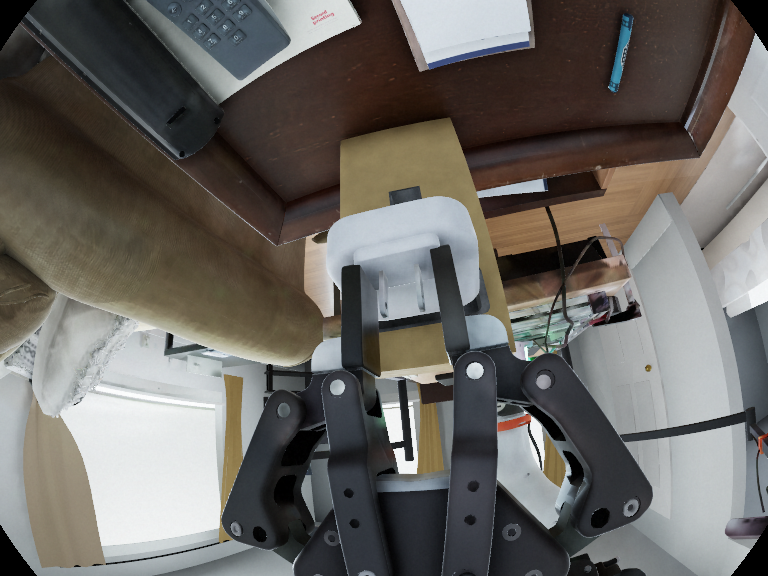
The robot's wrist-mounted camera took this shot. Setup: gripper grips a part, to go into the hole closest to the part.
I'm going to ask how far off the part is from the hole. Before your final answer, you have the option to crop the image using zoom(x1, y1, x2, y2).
zoom(310, 190, 520, 400)
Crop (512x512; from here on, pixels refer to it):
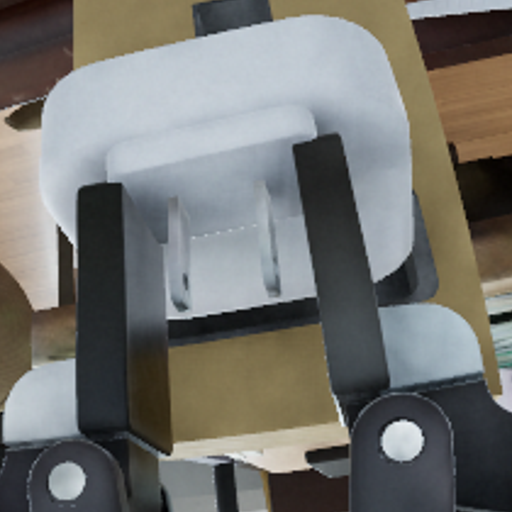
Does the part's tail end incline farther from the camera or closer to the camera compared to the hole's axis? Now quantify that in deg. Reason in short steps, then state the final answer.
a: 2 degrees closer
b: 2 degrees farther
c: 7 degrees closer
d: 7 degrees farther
If it were straight, the part would be seen about 21° from end-on
It's seen about 28° from end-on
Its tail end leans 28 - 21 = 7° farther from the camera, so its leading end points closer to the camera
Answer: d
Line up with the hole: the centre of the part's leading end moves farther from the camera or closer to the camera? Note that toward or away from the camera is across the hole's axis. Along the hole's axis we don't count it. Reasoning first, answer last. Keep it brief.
Leading end at (265, 262), hole at (268, 268)
Gap along the axis ≈ 10.8 mm
Pushed straight in, it lands at (271, 279)
Its miss has a component of 10.9 px closer to the camera
Scale that way ≈ 4.17 px/mm
Offset = 10.9 / 4.17 = 2.6 mm
Answer: Farther
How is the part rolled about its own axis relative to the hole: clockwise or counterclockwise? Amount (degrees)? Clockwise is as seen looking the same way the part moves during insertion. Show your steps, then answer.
Across its leading end, its midline runs from (165, 279) to (368, 245)
Matched to the hole, that would run from (165, 280) to (367, 244)
So it's rolled about 0°
Answer: 0 degrees
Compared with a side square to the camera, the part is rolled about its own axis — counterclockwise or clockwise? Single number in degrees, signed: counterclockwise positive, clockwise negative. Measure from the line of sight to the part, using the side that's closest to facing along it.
-13
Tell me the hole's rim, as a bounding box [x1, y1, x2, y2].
[126, 192, 421, 344]
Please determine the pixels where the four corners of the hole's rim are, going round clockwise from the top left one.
(126, 238), (399, 192), (421, 300), (133, 344)
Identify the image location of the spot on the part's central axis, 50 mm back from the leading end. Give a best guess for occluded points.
(210, 122)
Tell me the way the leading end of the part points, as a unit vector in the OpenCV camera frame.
[0.26, 0.46, 0.85]
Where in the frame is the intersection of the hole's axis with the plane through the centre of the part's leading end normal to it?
(262, 251)
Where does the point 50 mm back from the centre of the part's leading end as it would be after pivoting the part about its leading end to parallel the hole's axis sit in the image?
(223, 151)
